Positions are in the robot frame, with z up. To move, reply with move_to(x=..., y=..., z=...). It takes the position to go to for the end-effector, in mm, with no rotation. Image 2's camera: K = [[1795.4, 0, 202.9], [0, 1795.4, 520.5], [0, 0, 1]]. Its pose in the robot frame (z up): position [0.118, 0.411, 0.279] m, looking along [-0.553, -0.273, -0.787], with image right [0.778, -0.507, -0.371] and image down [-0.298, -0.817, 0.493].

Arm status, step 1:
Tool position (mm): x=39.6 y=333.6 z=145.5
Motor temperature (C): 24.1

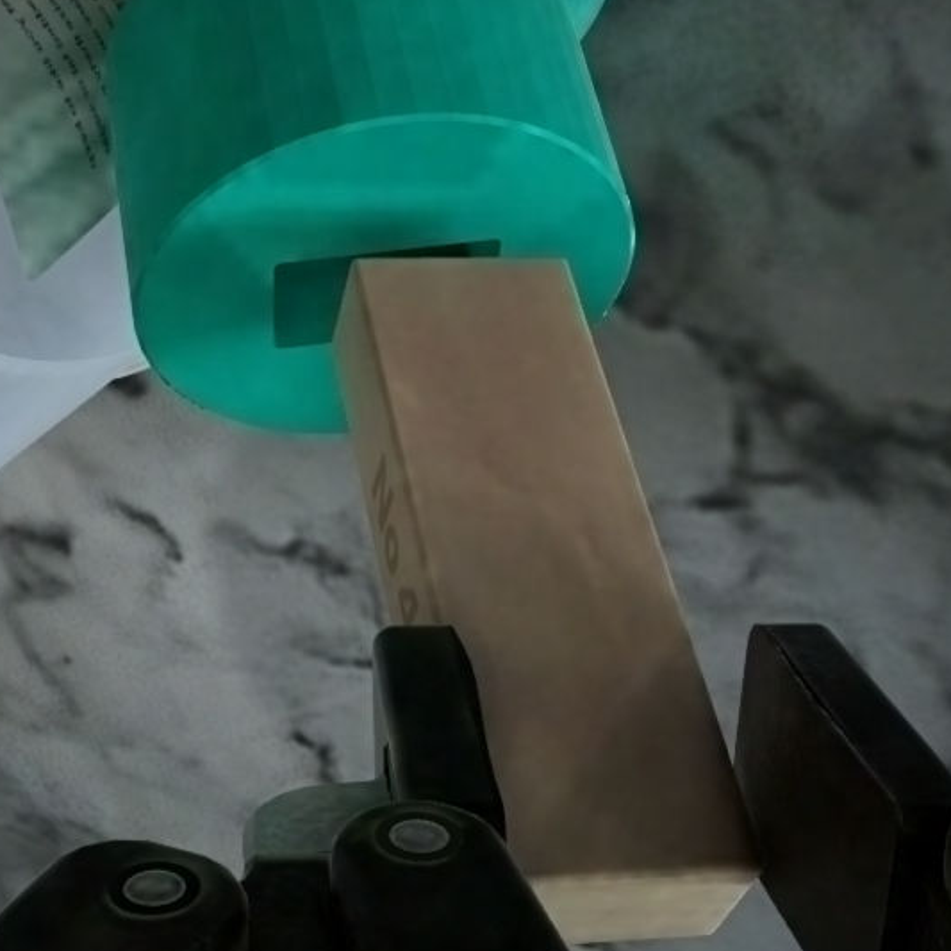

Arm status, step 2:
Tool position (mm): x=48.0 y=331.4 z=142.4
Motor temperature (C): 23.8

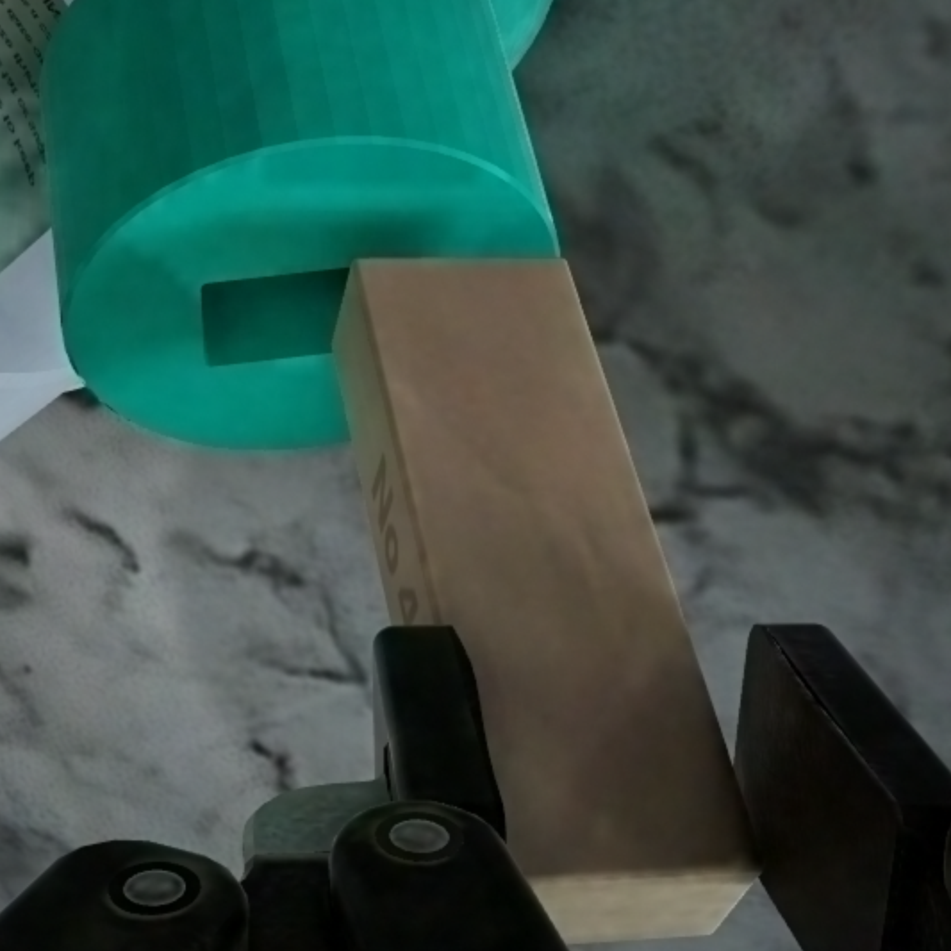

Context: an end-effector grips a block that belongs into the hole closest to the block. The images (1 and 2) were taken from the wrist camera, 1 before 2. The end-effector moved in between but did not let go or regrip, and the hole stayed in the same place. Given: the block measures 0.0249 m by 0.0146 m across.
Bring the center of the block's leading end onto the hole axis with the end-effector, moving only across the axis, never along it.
move_to(x=27.7, y=326.1, z=141.2)
